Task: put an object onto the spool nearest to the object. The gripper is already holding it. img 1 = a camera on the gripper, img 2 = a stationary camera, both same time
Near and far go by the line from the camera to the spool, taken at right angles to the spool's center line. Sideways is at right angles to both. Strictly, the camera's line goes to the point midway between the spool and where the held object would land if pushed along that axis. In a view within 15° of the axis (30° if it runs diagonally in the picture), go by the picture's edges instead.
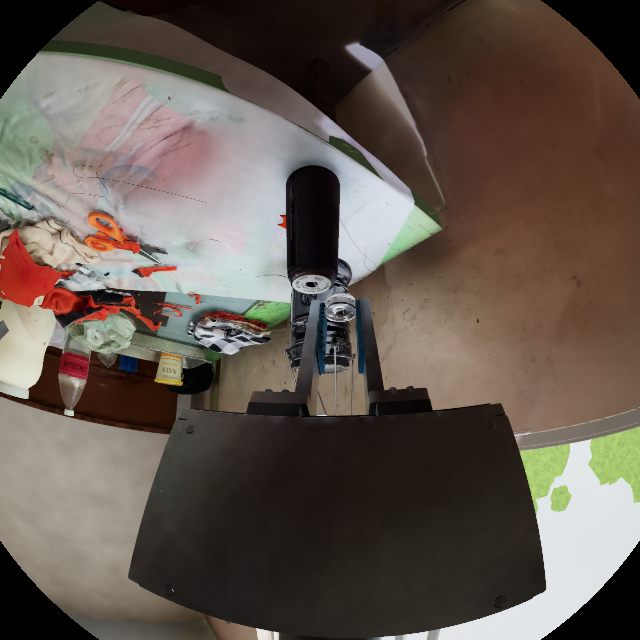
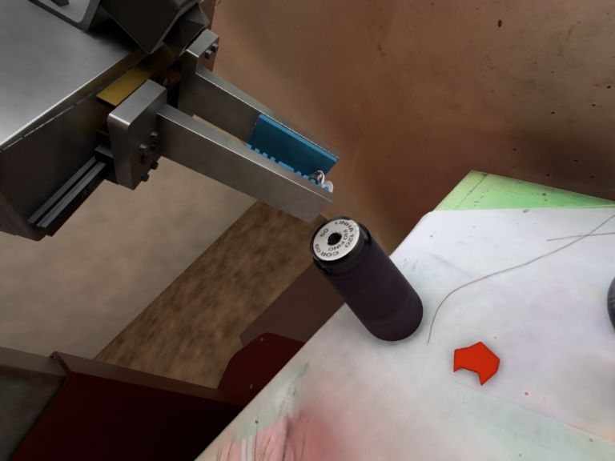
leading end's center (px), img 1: [339, 301]
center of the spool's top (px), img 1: [312, 284]
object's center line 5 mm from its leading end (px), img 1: [340, 307]
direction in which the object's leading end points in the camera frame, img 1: [0.02, -0.84, 0.54]
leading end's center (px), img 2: [319, 196]
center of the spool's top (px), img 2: [333, 237]
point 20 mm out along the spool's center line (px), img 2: [316, 216]
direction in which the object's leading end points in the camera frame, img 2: [0.68, 0.53, 0.51]
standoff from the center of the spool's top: 17 mm
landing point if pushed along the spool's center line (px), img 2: [332, 213]
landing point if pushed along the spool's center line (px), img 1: [339, 280]

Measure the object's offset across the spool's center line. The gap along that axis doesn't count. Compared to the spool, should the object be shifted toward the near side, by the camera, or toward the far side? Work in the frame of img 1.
Toward the far side, 5 mm.

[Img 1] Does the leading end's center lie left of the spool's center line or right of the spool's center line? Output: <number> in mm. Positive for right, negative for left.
19

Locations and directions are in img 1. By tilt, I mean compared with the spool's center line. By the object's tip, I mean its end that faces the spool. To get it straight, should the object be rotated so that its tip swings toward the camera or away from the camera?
Toward the camera

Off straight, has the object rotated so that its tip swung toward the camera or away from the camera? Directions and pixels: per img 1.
Away from the camera

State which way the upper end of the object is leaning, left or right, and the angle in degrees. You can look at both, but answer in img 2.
Left, 9.6 degrees

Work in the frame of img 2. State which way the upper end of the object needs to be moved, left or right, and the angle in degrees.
Right, 9.6 degrees
